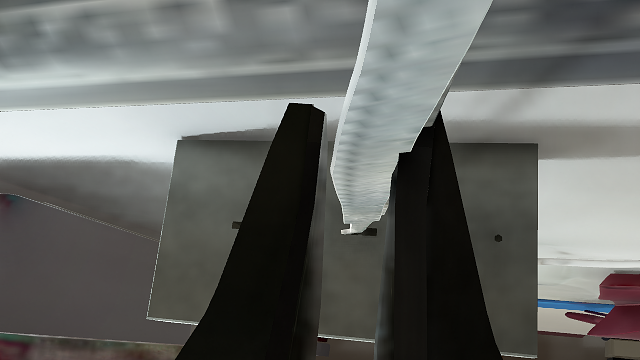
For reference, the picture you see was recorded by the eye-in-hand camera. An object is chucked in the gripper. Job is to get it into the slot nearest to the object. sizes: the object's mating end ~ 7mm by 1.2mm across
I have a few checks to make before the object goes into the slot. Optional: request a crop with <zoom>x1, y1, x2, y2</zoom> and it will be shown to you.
<zoom>290, 180, 400, 290</zoom>
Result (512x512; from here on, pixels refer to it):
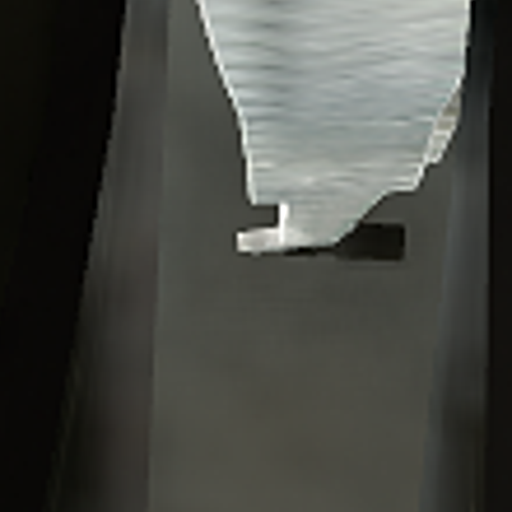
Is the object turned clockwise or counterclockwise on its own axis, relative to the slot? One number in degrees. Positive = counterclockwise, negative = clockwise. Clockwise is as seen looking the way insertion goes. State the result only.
10.8
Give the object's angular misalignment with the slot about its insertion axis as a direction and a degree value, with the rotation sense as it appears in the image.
anticlockwise 10.8 deg
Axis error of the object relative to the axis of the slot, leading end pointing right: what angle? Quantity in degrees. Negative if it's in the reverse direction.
-12.2
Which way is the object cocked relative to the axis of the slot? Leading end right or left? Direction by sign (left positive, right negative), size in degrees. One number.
12.2
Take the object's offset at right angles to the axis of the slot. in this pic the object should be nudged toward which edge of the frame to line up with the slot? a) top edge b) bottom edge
a
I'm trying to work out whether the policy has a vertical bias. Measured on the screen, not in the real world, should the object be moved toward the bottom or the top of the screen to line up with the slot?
Top
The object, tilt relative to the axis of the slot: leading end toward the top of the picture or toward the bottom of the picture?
up
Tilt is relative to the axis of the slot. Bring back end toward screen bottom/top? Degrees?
Toward screen top, 6.5°
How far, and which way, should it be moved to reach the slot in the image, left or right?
2 mm right
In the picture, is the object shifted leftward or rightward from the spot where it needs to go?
It's shifted leftward.
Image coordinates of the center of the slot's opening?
[343, 240]
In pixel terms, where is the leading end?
[288, 240]
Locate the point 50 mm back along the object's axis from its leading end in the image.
[306, 140]
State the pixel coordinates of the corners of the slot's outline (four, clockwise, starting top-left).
[284, 219], [405, 225], [403, 261], [281, 255]
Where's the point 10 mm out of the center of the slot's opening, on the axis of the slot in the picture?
[315, 208]
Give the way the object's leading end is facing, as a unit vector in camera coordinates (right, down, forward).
[0.04, 0.18, 0.98]
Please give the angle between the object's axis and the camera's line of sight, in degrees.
5.5°
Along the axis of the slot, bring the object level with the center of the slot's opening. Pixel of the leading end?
[307, 259]
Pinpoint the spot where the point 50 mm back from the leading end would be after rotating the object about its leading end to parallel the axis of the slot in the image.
[86, 33]
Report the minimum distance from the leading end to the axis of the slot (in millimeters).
3 mm
